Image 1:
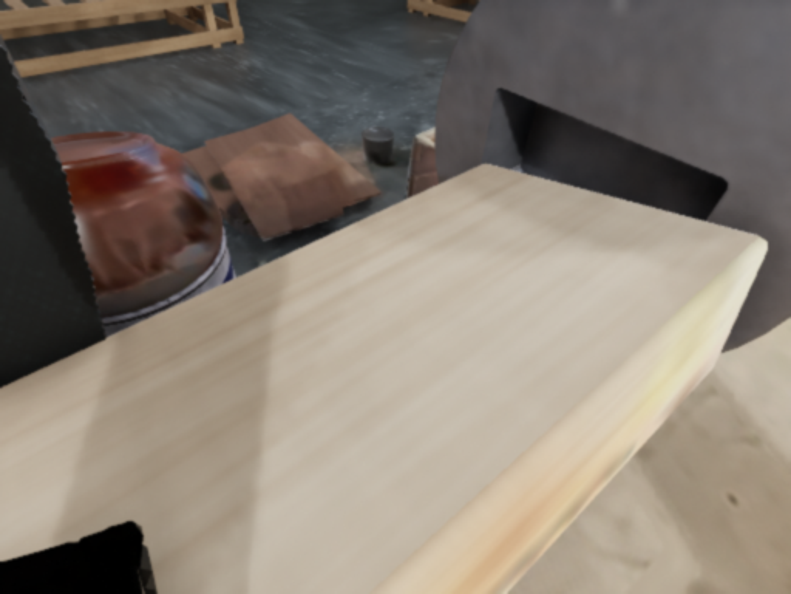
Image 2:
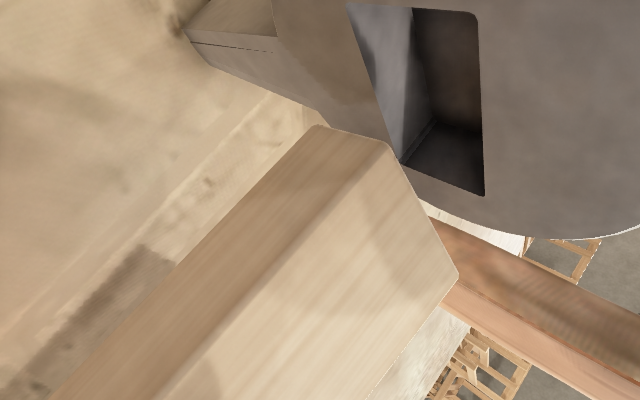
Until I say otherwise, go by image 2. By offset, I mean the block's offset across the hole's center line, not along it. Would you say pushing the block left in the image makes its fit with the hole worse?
No
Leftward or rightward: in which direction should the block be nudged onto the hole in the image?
Leftward
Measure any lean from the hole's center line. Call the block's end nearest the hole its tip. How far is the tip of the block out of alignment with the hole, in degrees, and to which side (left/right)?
3 degrees, right
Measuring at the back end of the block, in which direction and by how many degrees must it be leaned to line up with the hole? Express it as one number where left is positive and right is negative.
-3°
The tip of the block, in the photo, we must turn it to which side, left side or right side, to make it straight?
left
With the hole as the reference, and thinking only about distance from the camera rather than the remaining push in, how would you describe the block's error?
Further from the camera than the target
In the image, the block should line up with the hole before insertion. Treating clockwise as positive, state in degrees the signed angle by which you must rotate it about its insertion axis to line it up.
+13°
